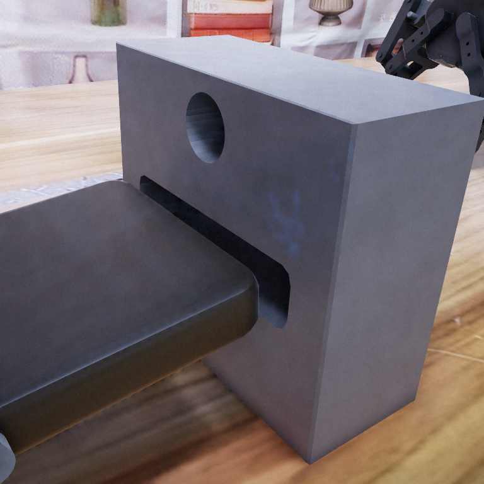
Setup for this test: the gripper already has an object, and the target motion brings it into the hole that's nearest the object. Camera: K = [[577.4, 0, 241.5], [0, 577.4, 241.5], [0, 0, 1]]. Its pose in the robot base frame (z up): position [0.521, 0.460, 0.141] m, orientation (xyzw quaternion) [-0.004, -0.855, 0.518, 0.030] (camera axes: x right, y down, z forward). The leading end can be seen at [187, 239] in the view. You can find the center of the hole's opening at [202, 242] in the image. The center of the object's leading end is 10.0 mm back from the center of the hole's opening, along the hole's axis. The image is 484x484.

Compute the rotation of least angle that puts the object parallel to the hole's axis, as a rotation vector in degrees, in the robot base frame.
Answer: [3, -5, -1]
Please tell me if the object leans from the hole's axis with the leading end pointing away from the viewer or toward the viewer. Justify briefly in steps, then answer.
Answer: Leading end at [187, 239]
50 mm back along its center line: [32, 300]
If it were straight, that would be at [28, 284]
The difference has a component of 1.9 px away from the viewer
At about 0.87 px/mm, that's 1.9 / 0.87 = 2.2 mm
Its back end leans asin(2.2 / 50) = 3° that way, so its leading end points toward the viewer
Final answer: Toward
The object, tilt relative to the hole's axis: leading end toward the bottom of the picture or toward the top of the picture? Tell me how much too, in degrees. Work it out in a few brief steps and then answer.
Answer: Leading end at [187, 239]
50 mm back along its center line: [32, 300]
If it were straight, that would be at [28, 284]
The difference has a component of 16.2 px toward the bottom of the picture
At about 3.7 px/mm, that's 16.2 / 3.7 = 4.4 mm
Its back end leans asin(4.4 / 50) = 5° that way, so its leading end points toward the top of the picture
Final answer: Up, 5°
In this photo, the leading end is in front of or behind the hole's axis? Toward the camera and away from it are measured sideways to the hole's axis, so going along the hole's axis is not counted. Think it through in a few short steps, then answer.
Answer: Leading end at [187, 239], hole at [202, 242]
Gap along the axis ≈ 10.0 mm
Pushed straight in, it lands at [213, 232]
Its miss has a component of 13.1 px toward the viewer
Scale that way ≈ 1.52 px/mm
Offset = 13.1 / 1.52 = 8.6 mm
Final answer: In front
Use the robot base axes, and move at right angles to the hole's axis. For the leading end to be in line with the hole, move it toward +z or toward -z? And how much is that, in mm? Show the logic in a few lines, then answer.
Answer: Move toward the bottom of the picture ≈ 2.4 mm, along [-0.30, 0.43, -0.85]
Move away from the viewer ≈ 8.6 mm, along [0.48, -0.70, -0.53]
z: 2.4 × -0.85 + 8.6 × -0.53 = -6.6 mm
Final answer: -z, 6.6 mm
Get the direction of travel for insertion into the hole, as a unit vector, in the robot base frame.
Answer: [-0.82, -0.57, 0.00]
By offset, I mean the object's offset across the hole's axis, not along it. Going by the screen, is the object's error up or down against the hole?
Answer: The error is up on the screen.
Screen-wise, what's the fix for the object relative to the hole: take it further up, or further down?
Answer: Take it further down on the screen.
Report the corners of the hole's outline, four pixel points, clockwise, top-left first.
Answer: [139, 171], [292, 271], [285, 335], [141, 222]
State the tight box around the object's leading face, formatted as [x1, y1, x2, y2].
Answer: [127, 177, 263, 317]
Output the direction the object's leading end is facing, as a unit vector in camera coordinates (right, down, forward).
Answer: [0.80, -0.33, 0.51]
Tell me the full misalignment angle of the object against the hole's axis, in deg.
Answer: 6°
